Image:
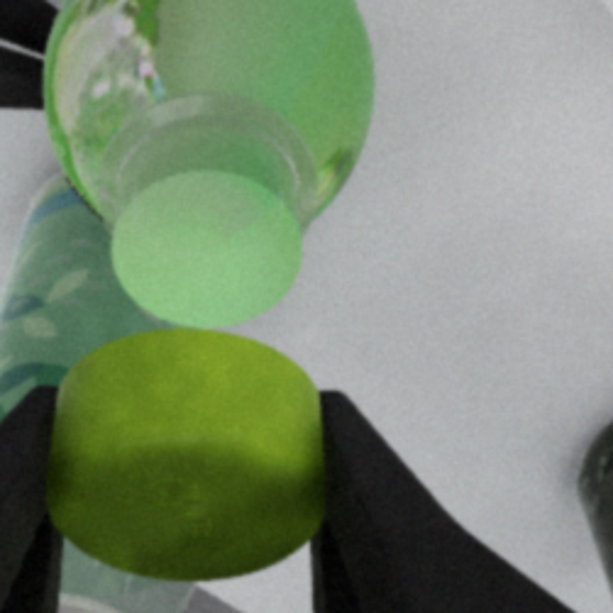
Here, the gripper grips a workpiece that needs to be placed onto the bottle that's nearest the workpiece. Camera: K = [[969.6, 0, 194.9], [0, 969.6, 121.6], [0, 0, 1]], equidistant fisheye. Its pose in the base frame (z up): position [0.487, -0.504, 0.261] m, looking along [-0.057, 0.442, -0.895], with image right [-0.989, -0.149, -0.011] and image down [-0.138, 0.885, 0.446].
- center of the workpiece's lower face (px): [188, 419]
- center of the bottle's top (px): [206, 254]
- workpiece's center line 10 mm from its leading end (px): [185, 491]
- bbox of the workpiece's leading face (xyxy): [55, 328, 322, 492]
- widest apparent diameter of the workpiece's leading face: 267 px
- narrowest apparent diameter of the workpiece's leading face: 163 px

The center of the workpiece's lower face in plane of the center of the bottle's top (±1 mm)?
no
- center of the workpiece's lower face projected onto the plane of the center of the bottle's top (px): [192, 279]

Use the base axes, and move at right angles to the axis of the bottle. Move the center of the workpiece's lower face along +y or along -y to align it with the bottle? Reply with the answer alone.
-y

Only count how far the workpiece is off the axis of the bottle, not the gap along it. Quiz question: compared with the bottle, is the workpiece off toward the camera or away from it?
Away from it

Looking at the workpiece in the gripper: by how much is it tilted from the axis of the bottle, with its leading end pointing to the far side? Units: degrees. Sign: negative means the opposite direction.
-8

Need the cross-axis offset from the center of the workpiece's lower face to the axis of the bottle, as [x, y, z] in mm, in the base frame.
[-1.3, -4.5, 0.0]

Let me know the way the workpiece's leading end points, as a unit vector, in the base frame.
[0.01, -0.14, -0.99]

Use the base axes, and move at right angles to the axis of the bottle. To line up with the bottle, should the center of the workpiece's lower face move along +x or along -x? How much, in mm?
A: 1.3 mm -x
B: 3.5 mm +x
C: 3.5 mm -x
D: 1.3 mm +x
A

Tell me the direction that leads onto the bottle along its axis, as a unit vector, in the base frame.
[0.00, 0.00, -1.00]
